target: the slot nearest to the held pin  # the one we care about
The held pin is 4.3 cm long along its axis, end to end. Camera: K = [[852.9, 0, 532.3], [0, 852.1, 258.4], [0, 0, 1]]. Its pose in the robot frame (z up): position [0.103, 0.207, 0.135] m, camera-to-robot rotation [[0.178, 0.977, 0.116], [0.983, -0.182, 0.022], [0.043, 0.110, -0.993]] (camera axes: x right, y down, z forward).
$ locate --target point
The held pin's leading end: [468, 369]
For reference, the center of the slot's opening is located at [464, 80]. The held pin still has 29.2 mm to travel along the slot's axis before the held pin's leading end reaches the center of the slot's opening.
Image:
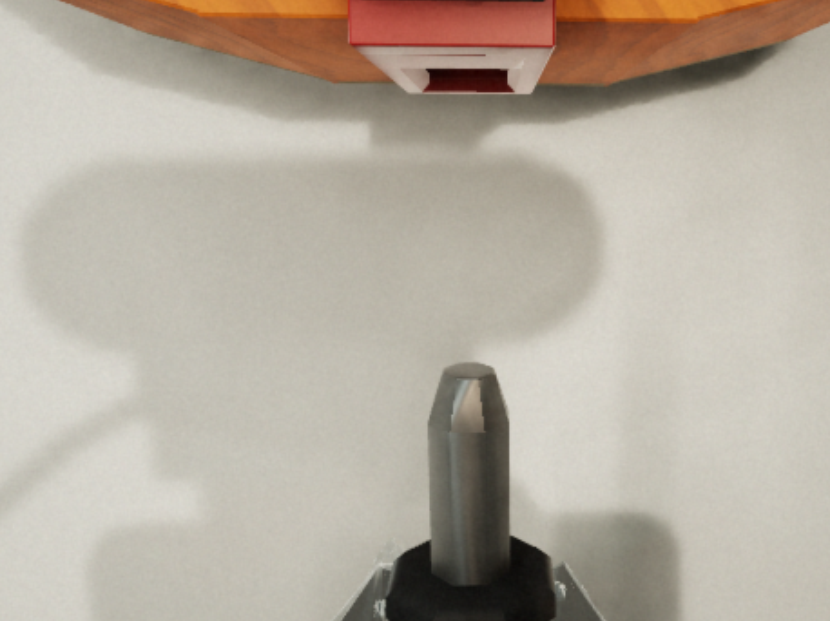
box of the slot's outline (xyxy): [405, 68, 513, 90]
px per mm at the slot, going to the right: 9.2
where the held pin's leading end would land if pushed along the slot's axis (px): [464, 68]
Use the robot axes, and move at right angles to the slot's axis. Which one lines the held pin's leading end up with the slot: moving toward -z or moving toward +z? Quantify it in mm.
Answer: 12.3 mm -z
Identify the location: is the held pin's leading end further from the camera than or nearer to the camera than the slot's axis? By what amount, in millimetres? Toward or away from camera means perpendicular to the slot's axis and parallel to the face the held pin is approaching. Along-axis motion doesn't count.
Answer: 12.3 mm nearer
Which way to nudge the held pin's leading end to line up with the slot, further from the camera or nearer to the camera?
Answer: further
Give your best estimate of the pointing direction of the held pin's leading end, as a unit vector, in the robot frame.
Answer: [-0.98, 0.17, 0.07]
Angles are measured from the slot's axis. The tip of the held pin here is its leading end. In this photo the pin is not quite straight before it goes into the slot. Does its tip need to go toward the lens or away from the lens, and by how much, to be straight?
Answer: Away from the lens, 4°
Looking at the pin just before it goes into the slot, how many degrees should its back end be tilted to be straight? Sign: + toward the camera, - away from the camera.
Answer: +4°
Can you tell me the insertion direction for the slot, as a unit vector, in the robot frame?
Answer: [-0.98, 0.18, 0.00]
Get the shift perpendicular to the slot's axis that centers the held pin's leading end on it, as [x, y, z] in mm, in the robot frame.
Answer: [-0.1, -0.5, -12.3]
